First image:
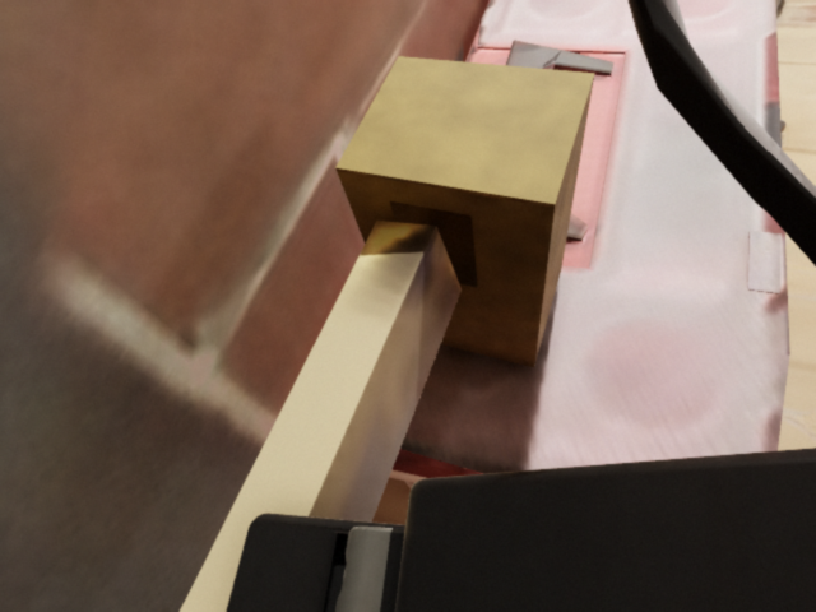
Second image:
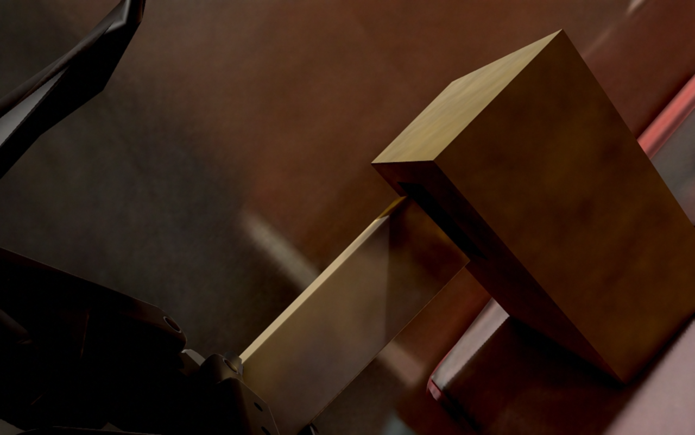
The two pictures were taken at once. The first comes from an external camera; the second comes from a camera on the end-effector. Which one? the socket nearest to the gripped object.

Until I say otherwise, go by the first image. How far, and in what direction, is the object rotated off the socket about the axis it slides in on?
9.7 degrees counterclockwise
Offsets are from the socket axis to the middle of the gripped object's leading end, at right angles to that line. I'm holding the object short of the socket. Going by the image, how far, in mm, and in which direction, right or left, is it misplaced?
3.3 mm, left
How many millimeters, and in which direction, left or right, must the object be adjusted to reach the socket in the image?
3.3 mm, right
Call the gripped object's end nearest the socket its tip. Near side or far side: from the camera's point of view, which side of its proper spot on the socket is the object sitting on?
Far side
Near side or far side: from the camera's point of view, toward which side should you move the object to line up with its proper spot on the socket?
Near side
